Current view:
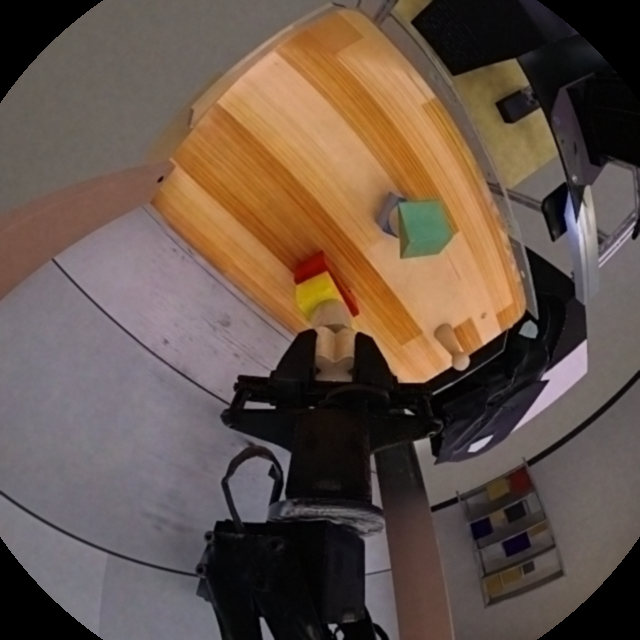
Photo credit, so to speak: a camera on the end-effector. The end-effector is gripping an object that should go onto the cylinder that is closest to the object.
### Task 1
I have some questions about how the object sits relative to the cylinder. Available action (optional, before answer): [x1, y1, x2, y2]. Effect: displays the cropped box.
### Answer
[280, 280, 380, 380]
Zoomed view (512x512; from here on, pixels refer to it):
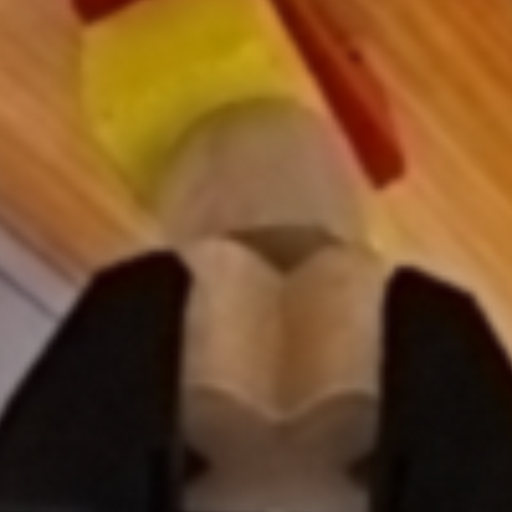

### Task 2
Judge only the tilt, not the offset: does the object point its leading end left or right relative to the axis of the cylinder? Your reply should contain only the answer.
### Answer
right

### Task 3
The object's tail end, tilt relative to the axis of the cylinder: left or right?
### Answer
left

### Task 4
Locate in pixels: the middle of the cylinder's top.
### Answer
x=276, y=310

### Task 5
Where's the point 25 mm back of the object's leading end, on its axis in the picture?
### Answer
x=276, y=469

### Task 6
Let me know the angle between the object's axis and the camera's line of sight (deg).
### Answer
42°

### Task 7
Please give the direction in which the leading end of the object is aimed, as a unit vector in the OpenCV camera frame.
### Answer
[0.07, -0.60, 0.80]

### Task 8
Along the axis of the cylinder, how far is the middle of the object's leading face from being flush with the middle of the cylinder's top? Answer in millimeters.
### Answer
4.1 mm

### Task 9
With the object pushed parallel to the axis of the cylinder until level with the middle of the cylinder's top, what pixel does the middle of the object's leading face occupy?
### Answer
x=279, y=300
